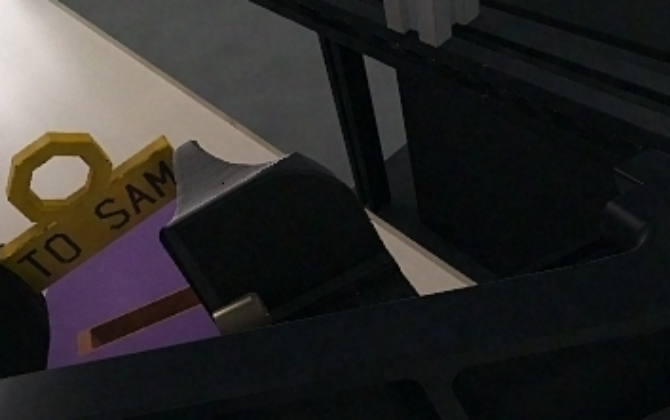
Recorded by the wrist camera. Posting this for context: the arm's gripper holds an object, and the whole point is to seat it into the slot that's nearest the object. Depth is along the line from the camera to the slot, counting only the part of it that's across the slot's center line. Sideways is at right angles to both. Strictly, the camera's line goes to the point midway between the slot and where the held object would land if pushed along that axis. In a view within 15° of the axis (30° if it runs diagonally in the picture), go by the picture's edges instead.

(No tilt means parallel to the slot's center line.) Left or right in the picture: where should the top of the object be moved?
Right
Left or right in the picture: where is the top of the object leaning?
Left
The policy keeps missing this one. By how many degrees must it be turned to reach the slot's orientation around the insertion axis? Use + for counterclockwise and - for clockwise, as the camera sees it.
-9°
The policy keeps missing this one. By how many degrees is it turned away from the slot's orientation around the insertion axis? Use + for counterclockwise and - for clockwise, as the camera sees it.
9°
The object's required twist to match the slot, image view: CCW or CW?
CW
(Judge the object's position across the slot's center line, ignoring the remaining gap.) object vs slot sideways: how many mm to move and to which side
3.6 mm, right
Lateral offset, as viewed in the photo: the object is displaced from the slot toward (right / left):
Left
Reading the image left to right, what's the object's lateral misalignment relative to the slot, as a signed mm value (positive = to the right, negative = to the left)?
-3.6 mm
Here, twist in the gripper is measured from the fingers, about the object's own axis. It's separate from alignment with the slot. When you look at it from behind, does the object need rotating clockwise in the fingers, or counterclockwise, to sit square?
clockwise
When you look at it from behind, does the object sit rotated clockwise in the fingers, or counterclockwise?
counterclockwise
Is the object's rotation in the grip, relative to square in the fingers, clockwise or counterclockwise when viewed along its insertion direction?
Counterclockwise
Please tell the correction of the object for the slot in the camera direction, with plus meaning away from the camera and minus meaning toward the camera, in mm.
-6.4 mm
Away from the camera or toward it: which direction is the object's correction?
Toward the camera.
